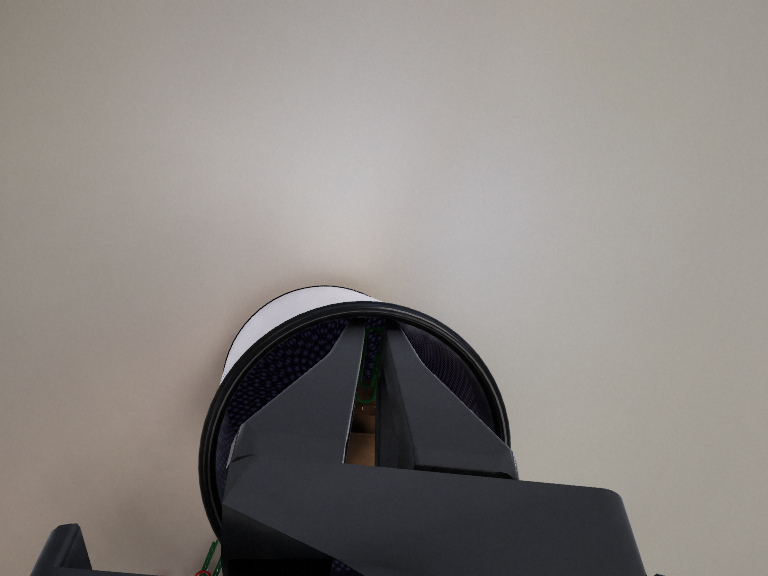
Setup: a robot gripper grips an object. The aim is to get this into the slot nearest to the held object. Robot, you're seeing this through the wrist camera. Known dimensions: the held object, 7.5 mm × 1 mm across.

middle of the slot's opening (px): (380, 411)
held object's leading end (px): (363, 403)
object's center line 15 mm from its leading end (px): (368, 362)
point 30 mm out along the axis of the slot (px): (389, 326)
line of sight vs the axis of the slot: 56°
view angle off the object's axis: 56°
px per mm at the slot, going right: 3.2
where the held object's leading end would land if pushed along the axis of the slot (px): (362, 409)
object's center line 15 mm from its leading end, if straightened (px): (367, 361)
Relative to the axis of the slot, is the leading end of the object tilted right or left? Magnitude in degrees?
1° left
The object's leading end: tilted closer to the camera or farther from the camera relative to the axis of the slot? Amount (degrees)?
1° farther
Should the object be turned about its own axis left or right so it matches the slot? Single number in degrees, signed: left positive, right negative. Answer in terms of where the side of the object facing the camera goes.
-7
